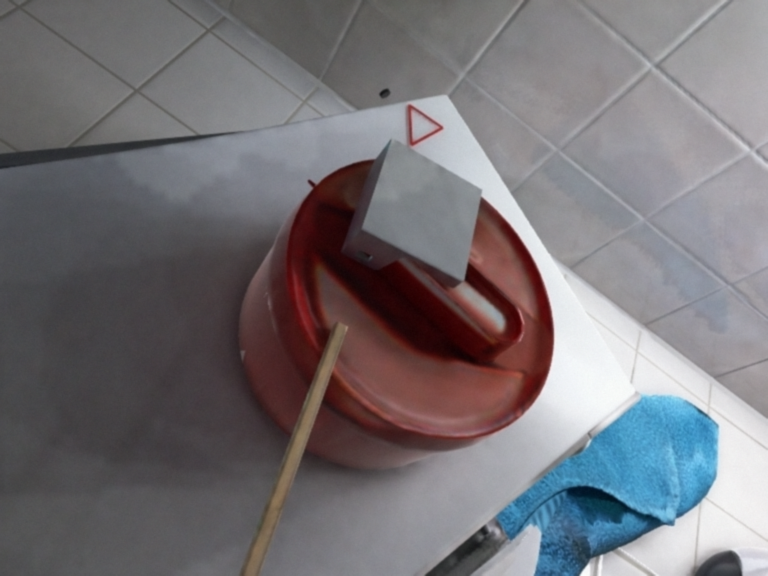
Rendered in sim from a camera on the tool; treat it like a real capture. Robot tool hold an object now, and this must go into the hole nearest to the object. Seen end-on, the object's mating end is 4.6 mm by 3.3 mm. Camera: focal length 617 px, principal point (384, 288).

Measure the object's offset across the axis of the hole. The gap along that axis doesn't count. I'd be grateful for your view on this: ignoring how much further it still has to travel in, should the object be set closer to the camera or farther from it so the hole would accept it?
closer

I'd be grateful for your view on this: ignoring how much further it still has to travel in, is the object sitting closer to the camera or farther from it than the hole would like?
farther

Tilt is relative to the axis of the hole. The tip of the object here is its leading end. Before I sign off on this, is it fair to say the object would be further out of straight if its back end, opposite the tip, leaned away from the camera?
No

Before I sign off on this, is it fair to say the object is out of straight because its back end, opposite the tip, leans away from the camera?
No

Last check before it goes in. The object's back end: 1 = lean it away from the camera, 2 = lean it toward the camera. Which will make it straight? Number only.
1

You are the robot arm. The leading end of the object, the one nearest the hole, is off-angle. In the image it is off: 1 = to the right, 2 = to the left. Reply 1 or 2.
1

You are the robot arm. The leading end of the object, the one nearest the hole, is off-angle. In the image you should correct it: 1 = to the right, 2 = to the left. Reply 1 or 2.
2
